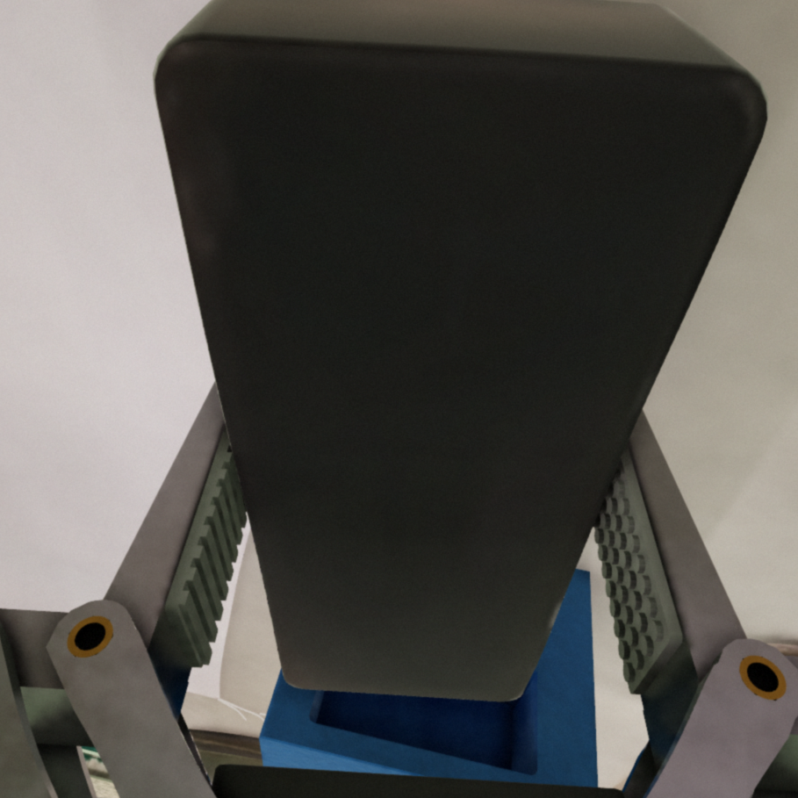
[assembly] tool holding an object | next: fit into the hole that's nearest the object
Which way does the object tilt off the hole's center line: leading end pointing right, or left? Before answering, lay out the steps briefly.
Leading end at [404, 647]
50 mm back along its center line: [412, 565]
If it were straight, that would be at [424, 569]
The difference has a component of 13.1 px left
At about 3.69 px/mm, that's 13.1 / 3.69 = 3.6 mm
Its tail end leans asin(3.6 / 50) = 4° that way, so its leading end points right
So: Right
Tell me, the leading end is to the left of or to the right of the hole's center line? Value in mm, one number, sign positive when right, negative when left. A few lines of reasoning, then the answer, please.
Leading end at [404, 647], hole at [429, 693]
Gap along the axis ≈ 24.7 mm
Pushed straight in, it lands at [396, 677]
Its miss has a component of 36.0 px left
Scale that way ≈ 2.88 px/mm
Offset = 36.0 / 2.88 = 12.5 mm
So: -12.5
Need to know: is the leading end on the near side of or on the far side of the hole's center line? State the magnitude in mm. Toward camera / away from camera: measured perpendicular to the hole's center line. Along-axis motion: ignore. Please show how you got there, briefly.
Leading end at [404, 647], hole at [429, 693]
Gap along the axis ≈ 24.7 mm
Pushed straight in, it lands at [396, 677]
Its miss has a component of 3.4 px to the far side
Scale that way ≈ 2.87 px/mm
Offset = 3.4 / 2.87 = 1.2 mm
So: Far side, 1.2 mm
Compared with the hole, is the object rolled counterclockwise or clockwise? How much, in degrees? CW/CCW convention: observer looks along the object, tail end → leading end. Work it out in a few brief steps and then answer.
Across its leading end, its midline runs from [301, 641] to [507, 653]
Matched to the hole, that would run from [304, 627] to [507, 668]
So it's rolled about 8° counterclockwise
So: Counterclockwise, 8 degrees
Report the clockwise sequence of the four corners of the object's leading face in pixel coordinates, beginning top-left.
[309, 597], [503, 609], [511, 704], [294, 690]
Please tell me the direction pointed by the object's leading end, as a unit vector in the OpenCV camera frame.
[-0.03, 0.73, 0.69]
